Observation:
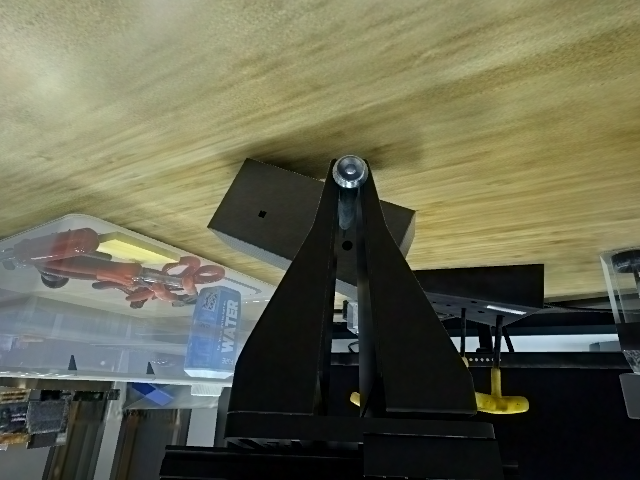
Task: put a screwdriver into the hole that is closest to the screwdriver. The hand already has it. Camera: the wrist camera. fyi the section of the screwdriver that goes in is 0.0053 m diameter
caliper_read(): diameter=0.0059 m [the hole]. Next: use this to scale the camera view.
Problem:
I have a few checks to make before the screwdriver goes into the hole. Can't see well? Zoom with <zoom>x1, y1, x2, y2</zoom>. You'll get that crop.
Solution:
<zoom>270, 190, 370, 290</zoom>
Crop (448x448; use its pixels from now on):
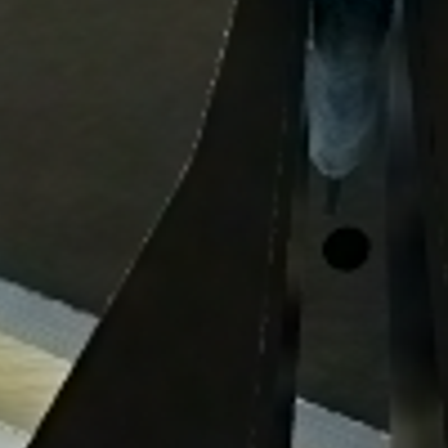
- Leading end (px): (329, 217)
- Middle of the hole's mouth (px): (346, 248)
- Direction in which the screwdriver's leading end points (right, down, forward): [0.03, 0.23, 0.97]
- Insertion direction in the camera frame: [0.21, 0.37, 0.91]
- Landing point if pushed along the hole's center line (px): (343, 250)
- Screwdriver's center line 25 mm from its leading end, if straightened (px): (293, 129)
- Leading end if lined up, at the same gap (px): (333, 215)
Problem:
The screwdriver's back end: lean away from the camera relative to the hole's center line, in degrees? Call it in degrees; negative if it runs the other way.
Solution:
-11
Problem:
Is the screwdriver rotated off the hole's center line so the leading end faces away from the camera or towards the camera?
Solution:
Away
